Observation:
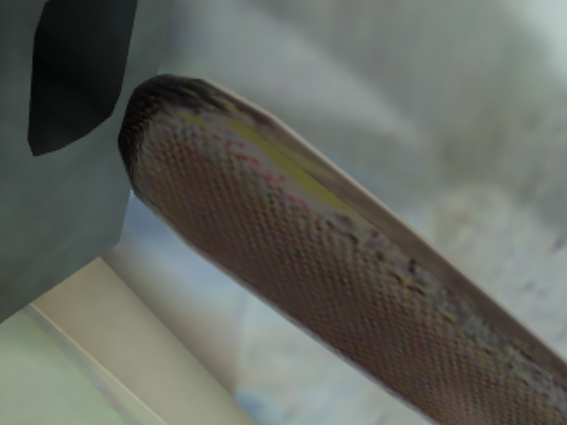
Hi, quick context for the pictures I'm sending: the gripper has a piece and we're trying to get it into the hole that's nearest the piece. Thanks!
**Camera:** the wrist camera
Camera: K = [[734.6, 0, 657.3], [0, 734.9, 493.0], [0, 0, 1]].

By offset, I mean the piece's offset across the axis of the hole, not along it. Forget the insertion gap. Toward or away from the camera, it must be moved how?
Toward the camera
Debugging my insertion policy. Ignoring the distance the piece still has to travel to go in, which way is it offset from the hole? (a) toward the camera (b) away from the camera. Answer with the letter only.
b
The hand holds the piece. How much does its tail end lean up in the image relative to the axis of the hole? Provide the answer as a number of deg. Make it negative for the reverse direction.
1
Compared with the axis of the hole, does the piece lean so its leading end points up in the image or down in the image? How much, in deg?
1° down
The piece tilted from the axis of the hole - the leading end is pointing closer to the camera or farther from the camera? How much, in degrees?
0°
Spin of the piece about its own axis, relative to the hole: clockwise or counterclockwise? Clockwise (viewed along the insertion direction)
clockwise
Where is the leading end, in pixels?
x=141, y=111
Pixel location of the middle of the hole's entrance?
x=82, y=67
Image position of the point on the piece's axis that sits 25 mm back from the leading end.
x=322, y=257
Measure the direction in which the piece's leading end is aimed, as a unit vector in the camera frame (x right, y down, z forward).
[-0.71, -0.59, -0.37]
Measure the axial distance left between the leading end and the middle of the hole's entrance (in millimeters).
5
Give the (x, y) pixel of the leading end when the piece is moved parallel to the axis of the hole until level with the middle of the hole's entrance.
x=98, y=76
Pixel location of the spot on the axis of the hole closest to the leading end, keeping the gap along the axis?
x=128, y=105
